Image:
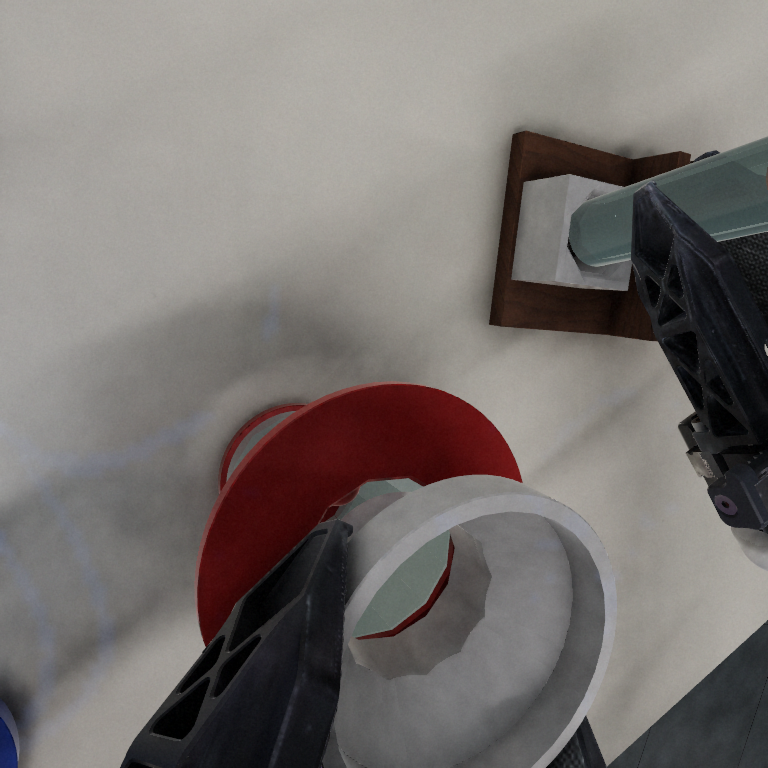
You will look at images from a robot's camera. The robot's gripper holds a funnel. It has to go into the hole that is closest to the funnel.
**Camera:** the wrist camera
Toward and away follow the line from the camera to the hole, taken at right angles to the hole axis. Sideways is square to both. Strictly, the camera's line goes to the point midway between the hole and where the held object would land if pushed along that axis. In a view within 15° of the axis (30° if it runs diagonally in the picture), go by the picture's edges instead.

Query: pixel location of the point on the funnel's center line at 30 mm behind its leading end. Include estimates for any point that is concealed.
[457, 637]
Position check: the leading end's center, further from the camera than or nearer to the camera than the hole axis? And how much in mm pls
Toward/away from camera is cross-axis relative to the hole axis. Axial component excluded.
nearer, 3.7 mm
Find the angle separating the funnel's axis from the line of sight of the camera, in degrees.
37°
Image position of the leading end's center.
[388, 568]
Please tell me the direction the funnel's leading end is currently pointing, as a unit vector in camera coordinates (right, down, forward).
[-0.43, -0.17, 0.89]
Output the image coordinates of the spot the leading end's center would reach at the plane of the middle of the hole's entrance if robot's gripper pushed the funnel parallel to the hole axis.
[374, 555]
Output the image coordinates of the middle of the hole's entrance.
[383, 563]
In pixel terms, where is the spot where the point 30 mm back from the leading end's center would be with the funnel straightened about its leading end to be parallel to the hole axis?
[460, 637]
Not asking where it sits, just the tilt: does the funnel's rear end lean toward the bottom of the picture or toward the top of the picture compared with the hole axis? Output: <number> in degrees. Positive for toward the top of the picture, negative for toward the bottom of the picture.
-1
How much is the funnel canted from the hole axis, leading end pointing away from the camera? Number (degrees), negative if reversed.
+1
